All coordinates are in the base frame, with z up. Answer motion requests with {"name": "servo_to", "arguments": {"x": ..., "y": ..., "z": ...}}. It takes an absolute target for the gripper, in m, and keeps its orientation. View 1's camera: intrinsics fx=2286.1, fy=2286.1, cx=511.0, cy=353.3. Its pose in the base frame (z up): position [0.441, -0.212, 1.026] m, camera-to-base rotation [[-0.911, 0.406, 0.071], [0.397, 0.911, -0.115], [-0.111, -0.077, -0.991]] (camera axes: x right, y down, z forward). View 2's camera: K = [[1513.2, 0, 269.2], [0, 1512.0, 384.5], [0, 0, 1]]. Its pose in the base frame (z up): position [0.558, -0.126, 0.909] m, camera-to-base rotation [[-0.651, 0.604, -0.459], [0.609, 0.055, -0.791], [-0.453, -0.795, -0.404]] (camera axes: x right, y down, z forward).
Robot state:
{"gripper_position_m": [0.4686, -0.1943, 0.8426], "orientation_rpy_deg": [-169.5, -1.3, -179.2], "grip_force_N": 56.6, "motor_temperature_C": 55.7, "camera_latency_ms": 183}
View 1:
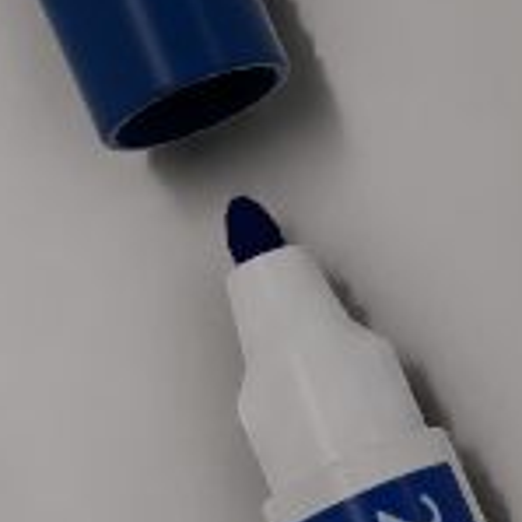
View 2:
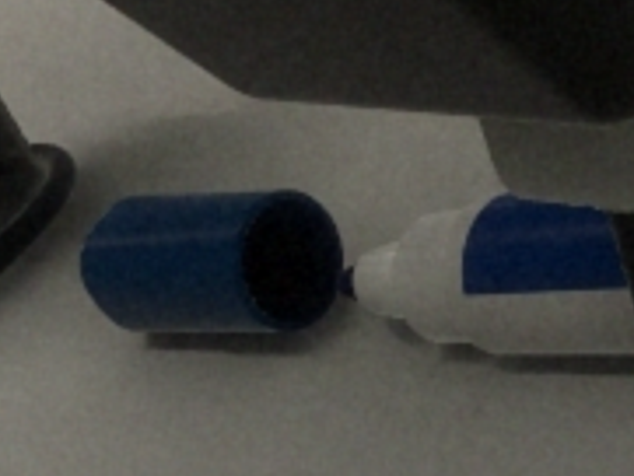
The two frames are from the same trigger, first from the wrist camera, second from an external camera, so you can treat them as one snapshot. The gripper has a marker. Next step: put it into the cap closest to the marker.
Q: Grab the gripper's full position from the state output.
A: [0.4686, -0.1943, 0.8426]
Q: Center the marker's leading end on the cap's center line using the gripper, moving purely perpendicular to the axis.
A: {"name": "servo_to", "arguments": {"x": 0.4682, "y": -0.1943, "z": 0.8454}}
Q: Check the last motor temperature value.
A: 55.7 C
